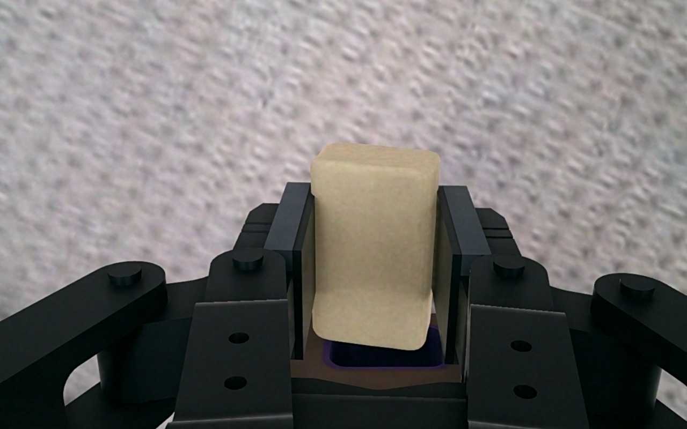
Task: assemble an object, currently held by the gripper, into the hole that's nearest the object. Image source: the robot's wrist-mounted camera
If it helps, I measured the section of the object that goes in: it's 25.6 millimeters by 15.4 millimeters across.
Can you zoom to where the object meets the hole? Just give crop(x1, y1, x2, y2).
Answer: crop(210, 59, 580, 429)
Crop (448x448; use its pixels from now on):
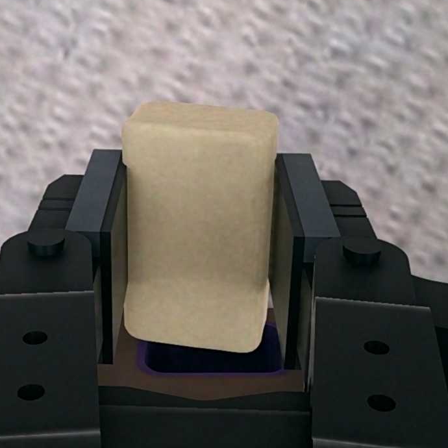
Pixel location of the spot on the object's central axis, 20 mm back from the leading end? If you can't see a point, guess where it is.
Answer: [198, 231]
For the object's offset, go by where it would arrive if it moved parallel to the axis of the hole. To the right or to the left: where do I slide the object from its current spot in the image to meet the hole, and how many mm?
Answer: To the right, 4 mm
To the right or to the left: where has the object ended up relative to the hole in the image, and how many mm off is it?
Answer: To the left, 4 mm
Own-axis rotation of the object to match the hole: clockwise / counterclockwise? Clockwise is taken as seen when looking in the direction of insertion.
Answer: Counterclockwise
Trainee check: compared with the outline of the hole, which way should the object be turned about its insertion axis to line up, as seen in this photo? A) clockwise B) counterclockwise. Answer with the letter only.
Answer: B
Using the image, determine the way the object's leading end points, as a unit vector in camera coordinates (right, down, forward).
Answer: [-0.01, 0.92, 0.40]
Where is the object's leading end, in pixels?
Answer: [195, 327]
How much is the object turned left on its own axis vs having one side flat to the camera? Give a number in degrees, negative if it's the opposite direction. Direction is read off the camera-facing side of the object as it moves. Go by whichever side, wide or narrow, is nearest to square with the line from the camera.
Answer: +11
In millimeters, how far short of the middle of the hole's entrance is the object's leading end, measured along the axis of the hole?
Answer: 10 mm
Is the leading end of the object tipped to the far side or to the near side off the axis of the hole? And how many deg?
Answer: Far side, 1°
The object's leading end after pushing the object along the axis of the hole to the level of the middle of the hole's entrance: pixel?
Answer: [195, 372]
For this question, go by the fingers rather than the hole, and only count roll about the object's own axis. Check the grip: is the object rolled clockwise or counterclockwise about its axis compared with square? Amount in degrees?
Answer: Clockwise, 11°
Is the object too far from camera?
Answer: No
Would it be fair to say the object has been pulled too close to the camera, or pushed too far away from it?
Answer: pulled
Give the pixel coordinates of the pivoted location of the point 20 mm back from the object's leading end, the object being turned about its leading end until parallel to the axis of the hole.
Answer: [195, 230]
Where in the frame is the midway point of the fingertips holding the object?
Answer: [200, 216]
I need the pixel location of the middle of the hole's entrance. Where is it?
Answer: [214, 347]
